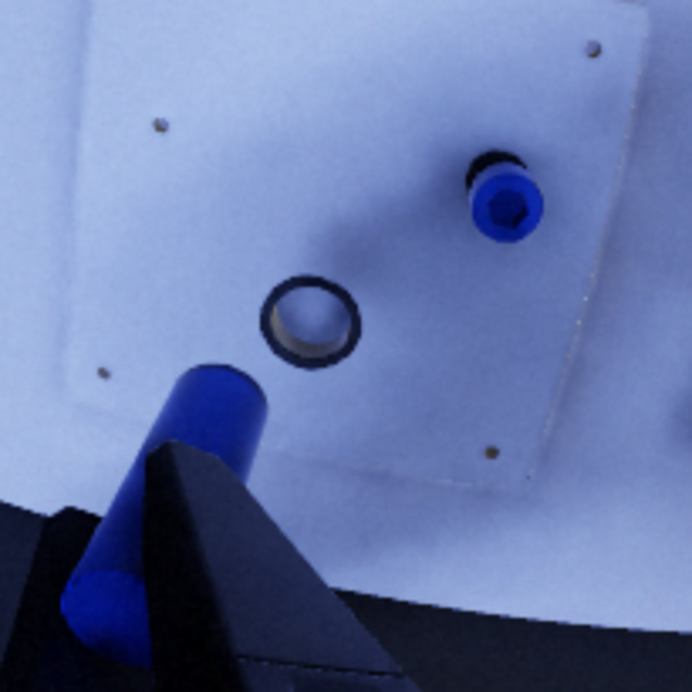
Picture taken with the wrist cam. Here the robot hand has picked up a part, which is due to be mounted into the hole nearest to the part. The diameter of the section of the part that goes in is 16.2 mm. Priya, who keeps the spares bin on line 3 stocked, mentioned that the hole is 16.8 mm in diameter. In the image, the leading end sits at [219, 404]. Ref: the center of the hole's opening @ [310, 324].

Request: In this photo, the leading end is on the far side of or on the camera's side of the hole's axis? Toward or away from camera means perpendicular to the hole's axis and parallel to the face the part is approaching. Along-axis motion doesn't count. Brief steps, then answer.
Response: Leading end at [219, 404], hole at [310, 324]
Gap along the axis ≈ 46.5 mm
Pushed straight in, it lands at [270, 293]
Its miss has a component of 14.7 px towards the camera
Scale that way ≈ 4.26 px/mm
Offset = 14.7 / 4.26 = 3.5 mm
Answer: camera's side
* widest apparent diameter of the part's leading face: 100 px
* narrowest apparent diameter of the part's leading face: 81 px
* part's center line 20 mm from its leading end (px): [189, 476]
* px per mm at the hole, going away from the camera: 4.2
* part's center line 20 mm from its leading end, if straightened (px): [187, 474]
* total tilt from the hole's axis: 1°
